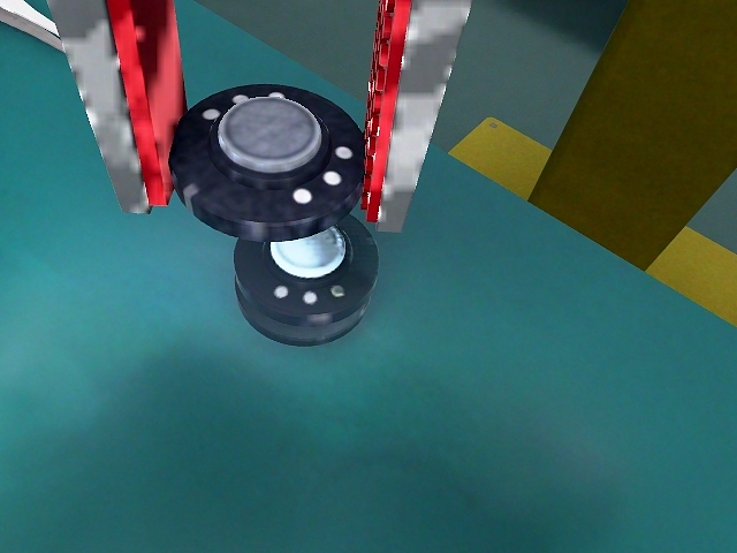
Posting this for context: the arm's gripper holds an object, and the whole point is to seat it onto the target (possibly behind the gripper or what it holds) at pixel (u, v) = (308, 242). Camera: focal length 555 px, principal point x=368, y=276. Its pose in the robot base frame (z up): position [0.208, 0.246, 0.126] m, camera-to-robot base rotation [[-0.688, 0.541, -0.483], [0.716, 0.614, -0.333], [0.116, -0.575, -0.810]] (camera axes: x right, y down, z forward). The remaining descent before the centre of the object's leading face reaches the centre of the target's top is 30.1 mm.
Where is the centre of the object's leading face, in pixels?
x=271, y=167
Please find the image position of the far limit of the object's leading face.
x=273, y=103
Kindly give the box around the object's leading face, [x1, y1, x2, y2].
[172, 104, 366, 243]
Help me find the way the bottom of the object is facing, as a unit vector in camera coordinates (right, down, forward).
[-0.13, 0.55, 0.83]
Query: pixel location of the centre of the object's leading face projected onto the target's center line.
x=312, y=147
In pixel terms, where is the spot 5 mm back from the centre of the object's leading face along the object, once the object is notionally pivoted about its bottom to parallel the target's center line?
x=270, y=147
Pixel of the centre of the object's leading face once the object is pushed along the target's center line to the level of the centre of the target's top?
x=274, y=261
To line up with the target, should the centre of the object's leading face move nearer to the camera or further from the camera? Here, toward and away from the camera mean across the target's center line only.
Further
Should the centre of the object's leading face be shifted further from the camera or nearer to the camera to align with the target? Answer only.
Further
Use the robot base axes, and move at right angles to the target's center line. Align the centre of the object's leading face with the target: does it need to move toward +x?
No
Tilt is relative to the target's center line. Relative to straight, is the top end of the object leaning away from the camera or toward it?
It leans 2 degrees toward the camera.
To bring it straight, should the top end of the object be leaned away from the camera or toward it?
Lean it 2 degrees away from the camera.
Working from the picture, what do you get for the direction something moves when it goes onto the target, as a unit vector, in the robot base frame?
[0.00, 0.00, -1.00]
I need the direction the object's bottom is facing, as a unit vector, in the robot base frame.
[-0.01, -0.03, -1.00]
